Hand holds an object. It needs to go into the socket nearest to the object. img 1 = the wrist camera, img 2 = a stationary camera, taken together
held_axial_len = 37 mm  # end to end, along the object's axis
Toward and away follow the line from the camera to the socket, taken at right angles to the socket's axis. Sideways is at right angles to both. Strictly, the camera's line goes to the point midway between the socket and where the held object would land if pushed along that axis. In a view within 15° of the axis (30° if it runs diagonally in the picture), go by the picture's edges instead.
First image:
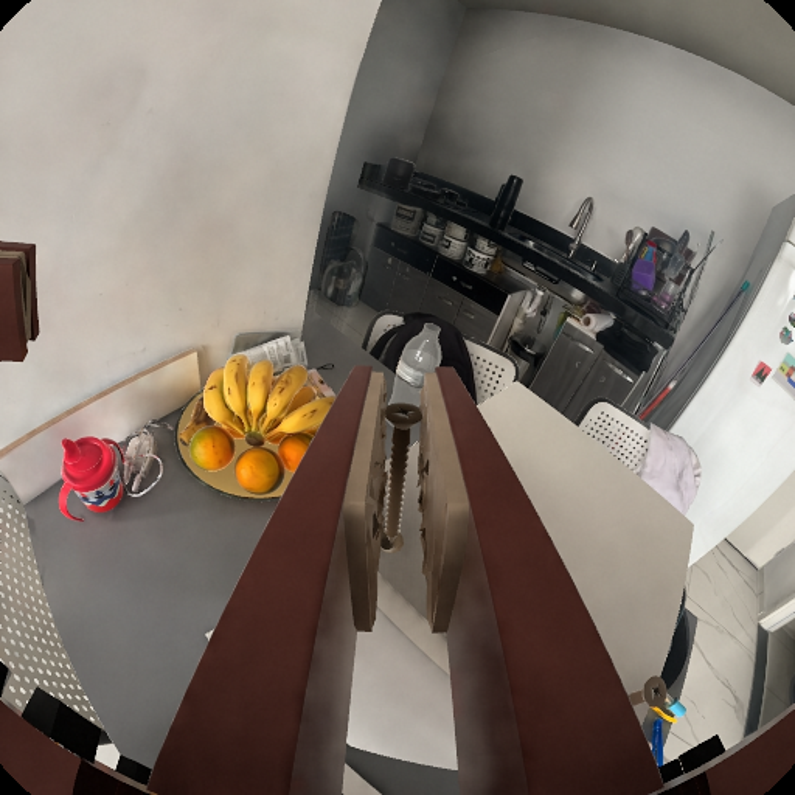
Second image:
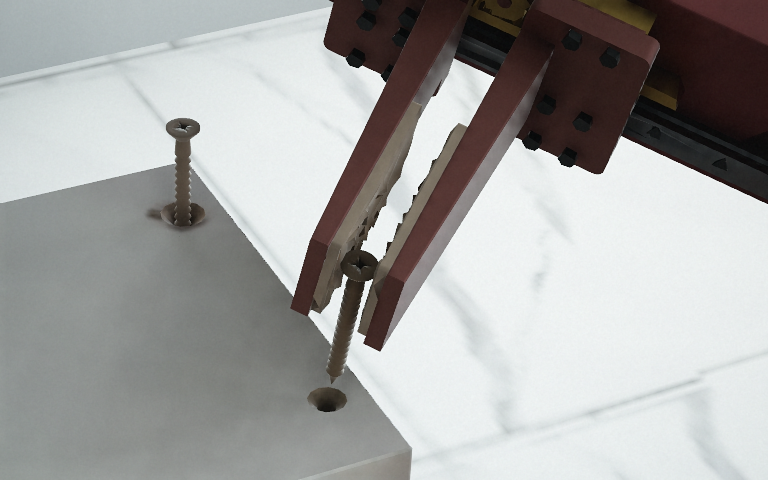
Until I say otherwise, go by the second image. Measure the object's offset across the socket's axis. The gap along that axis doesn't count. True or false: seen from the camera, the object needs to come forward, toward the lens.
True
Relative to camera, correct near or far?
Near
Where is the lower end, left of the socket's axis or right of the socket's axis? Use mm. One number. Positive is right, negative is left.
0.7
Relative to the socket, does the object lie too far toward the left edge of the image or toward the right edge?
It lies too far toward the right edge.
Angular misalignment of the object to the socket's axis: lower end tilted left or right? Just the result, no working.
Left
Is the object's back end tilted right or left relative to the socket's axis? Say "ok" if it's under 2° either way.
Right
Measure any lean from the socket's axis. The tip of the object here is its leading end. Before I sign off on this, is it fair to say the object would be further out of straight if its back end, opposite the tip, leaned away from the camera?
No
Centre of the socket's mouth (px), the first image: [388, 539]
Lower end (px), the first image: [390, 544]
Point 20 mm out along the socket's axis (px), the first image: [412, 494]
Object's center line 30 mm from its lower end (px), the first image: [400, 441]
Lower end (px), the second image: [331, 384]
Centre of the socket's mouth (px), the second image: [327, 399]
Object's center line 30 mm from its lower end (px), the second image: [354, 287]
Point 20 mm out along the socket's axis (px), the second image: [331, 316]
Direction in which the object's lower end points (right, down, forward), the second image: [-0.16, 0.64, 0.75]
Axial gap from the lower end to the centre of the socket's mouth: 2.0 mm
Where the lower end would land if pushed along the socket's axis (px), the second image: [330, 392]
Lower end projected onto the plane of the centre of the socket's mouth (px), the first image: [388, 548]
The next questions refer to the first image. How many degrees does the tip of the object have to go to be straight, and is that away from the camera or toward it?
7°, away from the camera
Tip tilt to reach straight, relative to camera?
7° away from the camera.
